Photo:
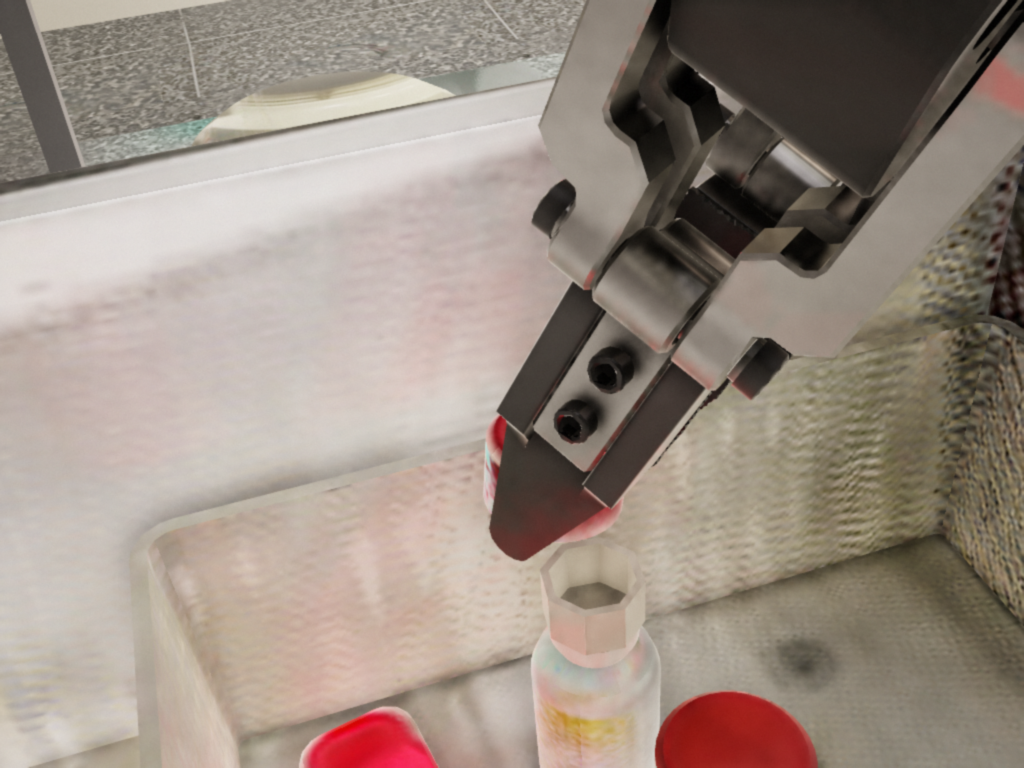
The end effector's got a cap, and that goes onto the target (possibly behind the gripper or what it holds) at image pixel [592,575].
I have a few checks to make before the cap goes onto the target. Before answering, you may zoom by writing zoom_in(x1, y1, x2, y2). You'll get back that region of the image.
zoom_in(430, 350, 720, 640)
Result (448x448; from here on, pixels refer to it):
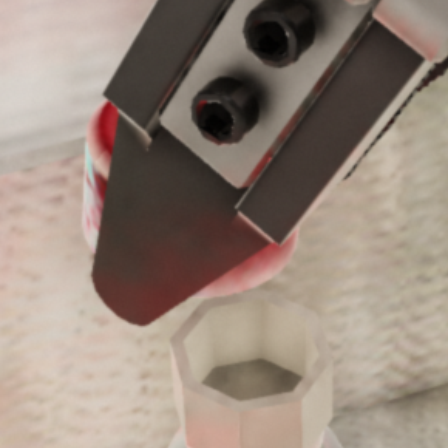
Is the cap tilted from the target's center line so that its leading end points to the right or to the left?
left
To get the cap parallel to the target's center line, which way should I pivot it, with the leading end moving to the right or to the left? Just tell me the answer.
right
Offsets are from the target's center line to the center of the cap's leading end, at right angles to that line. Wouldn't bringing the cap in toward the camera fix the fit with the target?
Yes
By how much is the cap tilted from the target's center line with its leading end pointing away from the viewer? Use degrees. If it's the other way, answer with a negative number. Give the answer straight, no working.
-5
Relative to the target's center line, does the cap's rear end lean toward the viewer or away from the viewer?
away
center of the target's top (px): [251, 348]
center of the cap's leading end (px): [189, 228]
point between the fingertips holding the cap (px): [168, 256]
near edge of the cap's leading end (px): [192, 301]
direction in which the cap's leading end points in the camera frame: [-0.06, 0.83, 0.55]
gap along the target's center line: 14.1 mm
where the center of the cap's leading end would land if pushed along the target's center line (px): [195, 320]
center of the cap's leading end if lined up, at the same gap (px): [248, 255]
